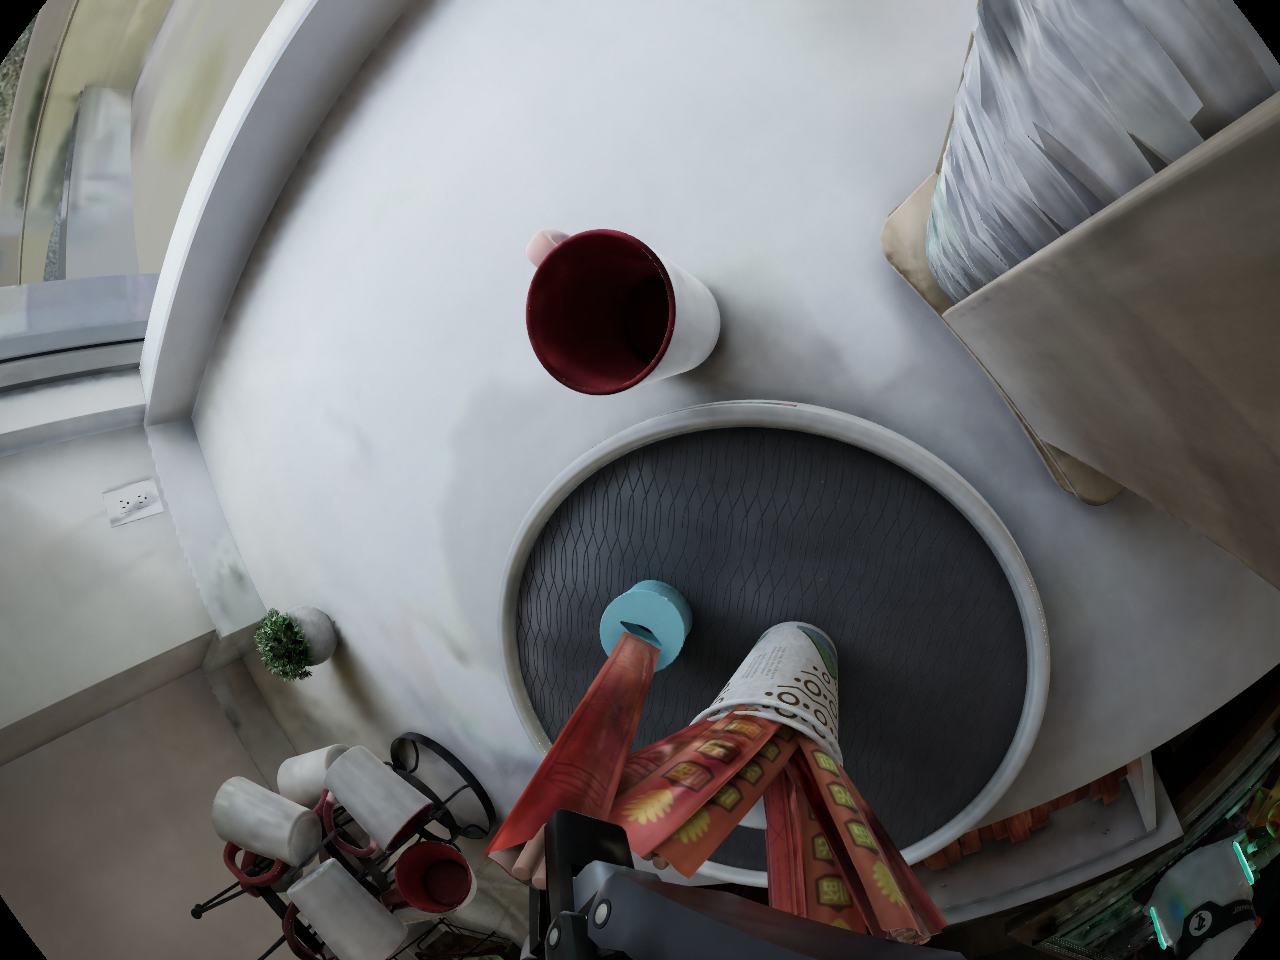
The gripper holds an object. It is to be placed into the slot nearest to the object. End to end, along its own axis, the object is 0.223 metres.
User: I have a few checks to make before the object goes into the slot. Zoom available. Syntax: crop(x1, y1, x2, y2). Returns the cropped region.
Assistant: crop(600, 590, 700, 690)
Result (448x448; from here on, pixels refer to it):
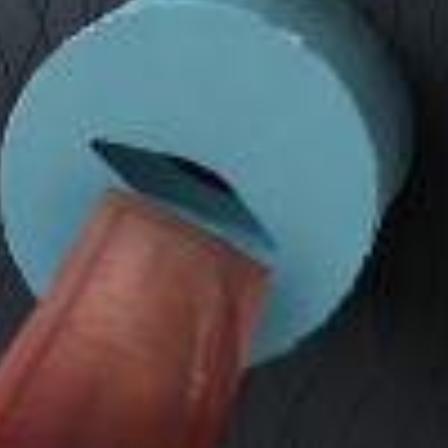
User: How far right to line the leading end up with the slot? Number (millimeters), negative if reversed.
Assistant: -0.9
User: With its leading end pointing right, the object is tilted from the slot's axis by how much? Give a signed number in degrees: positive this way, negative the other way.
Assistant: -1
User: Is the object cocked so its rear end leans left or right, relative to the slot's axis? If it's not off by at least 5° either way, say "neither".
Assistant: neither
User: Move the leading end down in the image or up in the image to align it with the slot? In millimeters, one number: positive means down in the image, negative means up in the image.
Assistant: -4.6
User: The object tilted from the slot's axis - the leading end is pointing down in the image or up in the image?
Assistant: Up
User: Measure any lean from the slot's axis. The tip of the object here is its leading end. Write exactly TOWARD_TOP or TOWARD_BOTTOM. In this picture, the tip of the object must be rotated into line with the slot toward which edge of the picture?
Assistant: TOWARD_BOTTOM
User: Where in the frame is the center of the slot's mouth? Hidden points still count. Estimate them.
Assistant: (186, 191)
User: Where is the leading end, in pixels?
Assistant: (191, 225)
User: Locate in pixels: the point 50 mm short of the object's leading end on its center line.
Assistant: (141, 337)
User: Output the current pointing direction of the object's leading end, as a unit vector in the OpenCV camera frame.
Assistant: [0.12, 0.03, 0.99]
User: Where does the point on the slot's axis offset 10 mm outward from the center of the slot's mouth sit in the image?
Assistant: (175, 204)
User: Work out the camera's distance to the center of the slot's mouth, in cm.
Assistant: 33.3 cm
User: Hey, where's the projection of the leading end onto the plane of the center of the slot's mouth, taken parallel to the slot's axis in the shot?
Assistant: (192, 223)
